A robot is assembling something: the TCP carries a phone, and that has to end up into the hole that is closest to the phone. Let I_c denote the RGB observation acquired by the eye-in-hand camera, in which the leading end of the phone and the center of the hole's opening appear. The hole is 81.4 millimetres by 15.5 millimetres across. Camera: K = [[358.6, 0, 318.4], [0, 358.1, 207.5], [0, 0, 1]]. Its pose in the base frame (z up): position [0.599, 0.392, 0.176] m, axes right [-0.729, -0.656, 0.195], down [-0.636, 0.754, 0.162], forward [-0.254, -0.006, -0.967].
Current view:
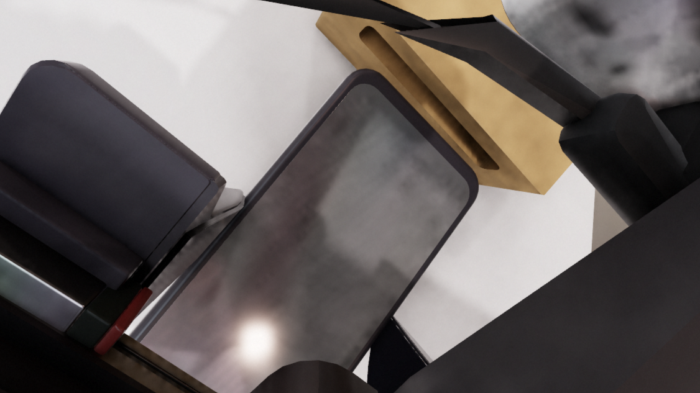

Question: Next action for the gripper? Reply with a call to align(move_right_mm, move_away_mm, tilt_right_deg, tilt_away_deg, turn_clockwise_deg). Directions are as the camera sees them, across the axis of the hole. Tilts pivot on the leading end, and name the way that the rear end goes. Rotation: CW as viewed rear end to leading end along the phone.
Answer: align(-4.0, -1.7, -3, 8, 0)
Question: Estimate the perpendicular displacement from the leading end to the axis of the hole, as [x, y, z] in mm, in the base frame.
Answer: [4.4, 0.0, 0.3]
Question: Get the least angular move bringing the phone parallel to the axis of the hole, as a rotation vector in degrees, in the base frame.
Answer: [-9, 0, 0]
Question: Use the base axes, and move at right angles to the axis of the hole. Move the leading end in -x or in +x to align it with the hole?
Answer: +x
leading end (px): [425, 125]
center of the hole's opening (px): [431, 104]
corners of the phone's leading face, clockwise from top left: [367, 72], [377, 65], [481, 175], [467, 176]
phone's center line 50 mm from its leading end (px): [354, 218]
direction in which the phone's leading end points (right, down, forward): [0.62, -0.77, 0.15]
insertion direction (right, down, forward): [0.66, -0.75, 0.01]
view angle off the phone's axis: 61°
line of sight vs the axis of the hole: 67°
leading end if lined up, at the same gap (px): [419, 118]
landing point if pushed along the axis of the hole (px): [437, 111]
